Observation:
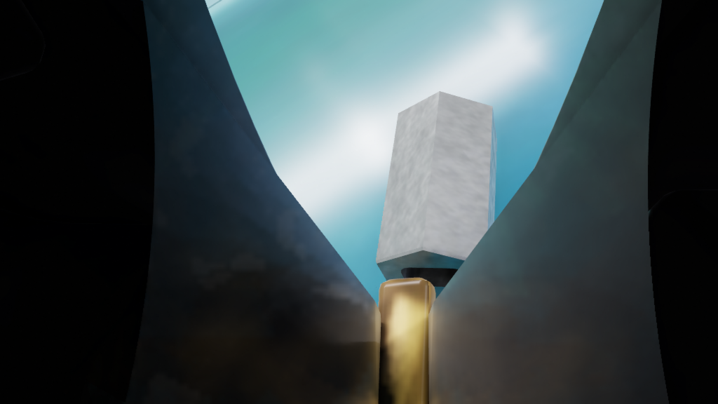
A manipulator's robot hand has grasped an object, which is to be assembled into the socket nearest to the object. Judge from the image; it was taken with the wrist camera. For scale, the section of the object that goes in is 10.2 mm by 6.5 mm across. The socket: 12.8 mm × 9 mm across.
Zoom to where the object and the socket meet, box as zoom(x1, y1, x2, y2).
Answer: zoom(280, 134, 550, 404)
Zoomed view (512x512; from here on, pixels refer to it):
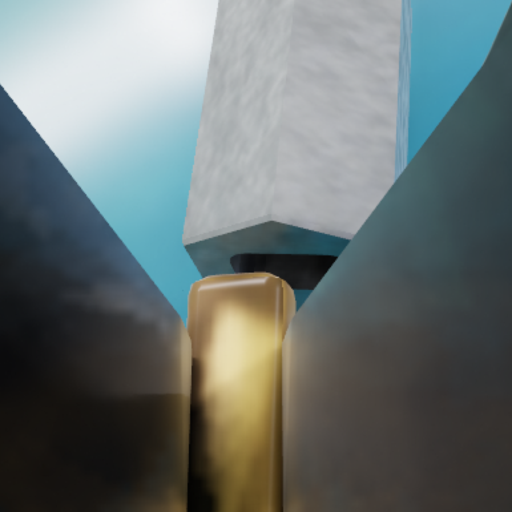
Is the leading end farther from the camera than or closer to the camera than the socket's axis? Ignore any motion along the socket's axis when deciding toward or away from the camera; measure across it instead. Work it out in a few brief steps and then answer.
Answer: Leading end at [242, 281], socket at [293, 272]
Gap along the axis ≈ 3.3 mm
Pushed straight in, it lands at [246, 251]
Its miss has a component of 15.3 px closer to the camera
Scale that way ≈ 3.92 px/mm
Offset = 15.3 / 3.92 = 3.9 mm
So: Closer
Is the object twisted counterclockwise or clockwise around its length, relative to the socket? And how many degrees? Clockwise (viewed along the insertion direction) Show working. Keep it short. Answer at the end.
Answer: Across its leading end, its midline runs from [195, 284] to [291, 278]
Matched to the socket, that would run from [194, 282] to [292, 279]
So it's rolled about 5° counterclockwise
So: Counterclockwise, 5 deg
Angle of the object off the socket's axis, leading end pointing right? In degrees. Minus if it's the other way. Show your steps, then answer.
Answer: Leading end at [242, 281]
20 mm back along its center line: [236, 489]
If it were straight, that would be at [218, 484]
The difference has a component of 17.9 px right
At about 11.03 px/mm, that's 17.9 / 11.03 = 1.6 mm
Its back end leans asin(1.6 / 20) = 5° that way, so its leading end points left
So: -5
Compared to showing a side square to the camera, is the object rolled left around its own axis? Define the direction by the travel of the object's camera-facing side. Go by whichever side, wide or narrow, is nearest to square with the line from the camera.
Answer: Yes
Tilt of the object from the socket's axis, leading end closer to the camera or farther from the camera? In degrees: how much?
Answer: Closer, 3 deg
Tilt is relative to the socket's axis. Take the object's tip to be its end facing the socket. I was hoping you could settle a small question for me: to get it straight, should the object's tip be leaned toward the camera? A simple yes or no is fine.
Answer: No
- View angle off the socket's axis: 67 deg
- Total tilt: 6 deg
